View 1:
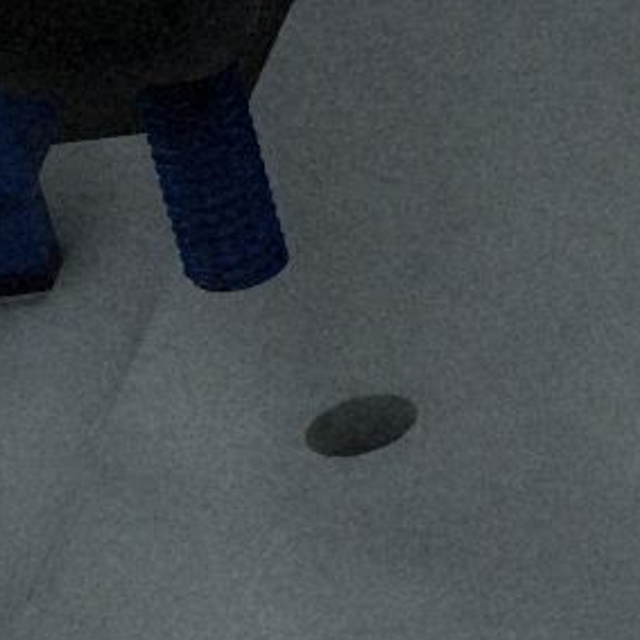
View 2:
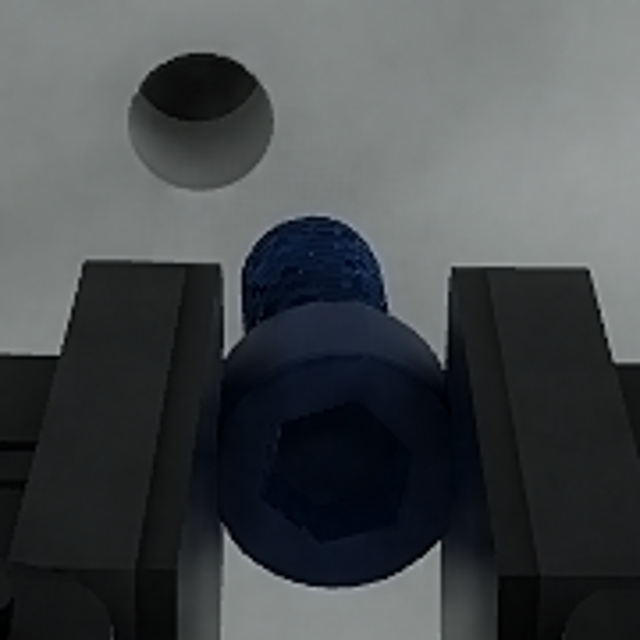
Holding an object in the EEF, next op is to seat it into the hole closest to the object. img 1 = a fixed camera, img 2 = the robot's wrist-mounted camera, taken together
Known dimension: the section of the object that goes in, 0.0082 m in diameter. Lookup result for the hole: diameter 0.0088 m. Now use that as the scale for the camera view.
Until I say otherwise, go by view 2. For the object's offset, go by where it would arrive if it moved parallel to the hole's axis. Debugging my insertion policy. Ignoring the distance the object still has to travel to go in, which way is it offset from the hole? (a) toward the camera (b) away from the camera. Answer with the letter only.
b
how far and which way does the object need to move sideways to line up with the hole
5.6 mm left
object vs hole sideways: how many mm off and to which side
5.6 mm, right
